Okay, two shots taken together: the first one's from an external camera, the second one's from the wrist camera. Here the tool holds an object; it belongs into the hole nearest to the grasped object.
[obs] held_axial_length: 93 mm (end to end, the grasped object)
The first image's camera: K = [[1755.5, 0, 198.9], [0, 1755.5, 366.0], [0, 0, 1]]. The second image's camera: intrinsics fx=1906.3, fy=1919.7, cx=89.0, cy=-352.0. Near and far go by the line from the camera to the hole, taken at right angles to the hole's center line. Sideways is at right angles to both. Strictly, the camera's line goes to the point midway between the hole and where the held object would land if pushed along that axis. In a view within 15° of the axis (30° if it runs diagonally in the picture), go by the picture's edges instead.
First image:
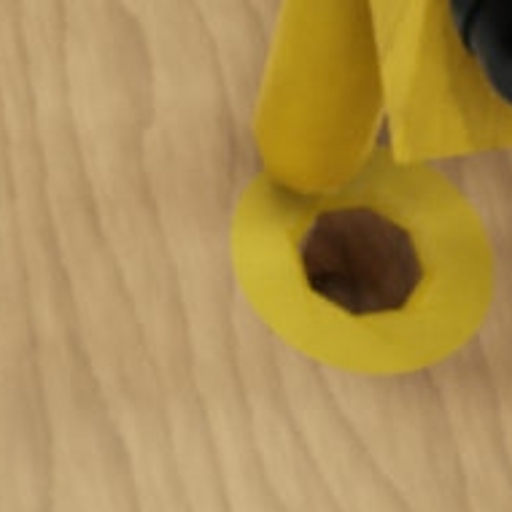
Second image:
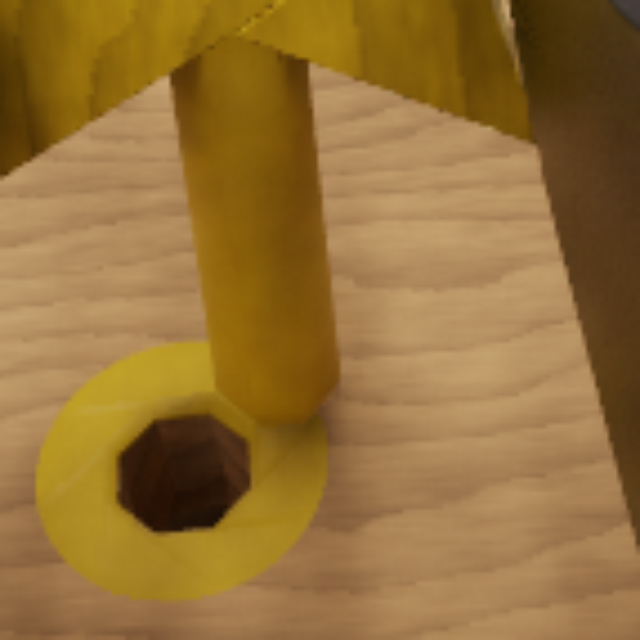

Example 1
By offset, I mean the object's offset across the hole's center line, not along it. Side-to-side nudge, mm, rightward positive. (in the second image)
-9.2 mm
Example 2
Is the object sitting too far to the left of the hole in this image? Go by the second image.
No
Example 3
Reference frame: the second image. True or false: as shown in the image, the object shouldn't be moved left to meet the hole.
False
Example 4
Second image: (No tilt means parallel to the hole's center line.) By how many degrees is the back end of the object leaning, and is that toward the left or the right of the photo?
3.9°, toward the right.
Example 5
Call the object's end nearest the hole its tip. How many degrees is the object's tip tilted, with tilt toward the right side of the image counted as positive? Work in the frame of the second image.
-3.9°
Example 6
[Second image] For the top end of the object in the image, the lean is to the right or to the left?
right
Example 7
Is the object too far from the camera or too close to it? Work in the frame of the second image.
Too far from the camera, by 2.2 mm.
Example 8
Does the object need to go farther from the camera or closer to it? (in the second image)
Closer to the camera, by 2.2 mm.
